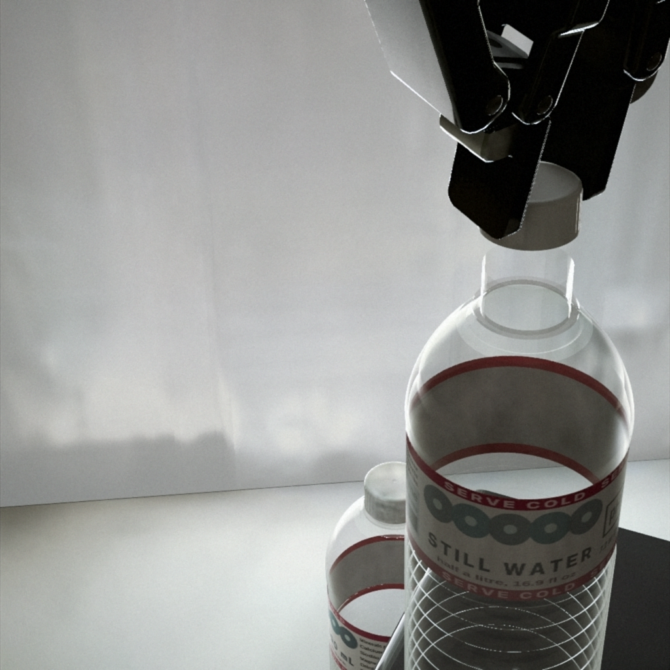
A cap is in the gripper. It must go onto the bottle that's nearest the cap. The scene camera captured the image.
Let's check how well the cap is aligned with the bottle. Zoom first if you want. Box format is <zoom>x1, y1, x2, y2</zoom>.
<zoom>410, 170, 650, 410</zoom>
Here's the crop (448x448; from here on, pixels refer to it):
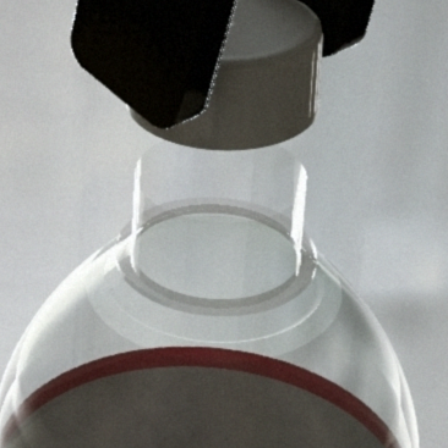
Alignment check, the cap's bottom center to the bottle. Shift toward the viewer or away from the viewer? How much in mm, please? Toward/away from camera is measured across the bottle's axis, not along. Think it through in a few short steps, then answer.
Bottom at [222, 102], bottle at [215, 249]
Gap along the axis ≈ 16.8 mm
Pushed straight on, it lands at [215, 198]
Its miss has a component of 50.4 px away from the viewer
Scale that way ≈ 3.88 px/mm
Offset = 50.4 / 3.88 = 13.0 mm
Answer: 13.0 mm toward
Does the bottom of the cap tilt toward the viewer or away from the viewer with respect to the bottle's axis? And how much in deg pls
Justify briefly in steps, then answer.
If it were straight, the cap would be seen about 58° from end-on
It's seen about 61° from end-on
Its top leans 61 - 58 = 3° away from the viewer, so its bottom points toward the viewer
Answer: 3° toward
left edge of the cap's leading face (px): [126, 98]
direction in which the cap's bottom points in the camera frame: [0.04, 0.83, 0.56]
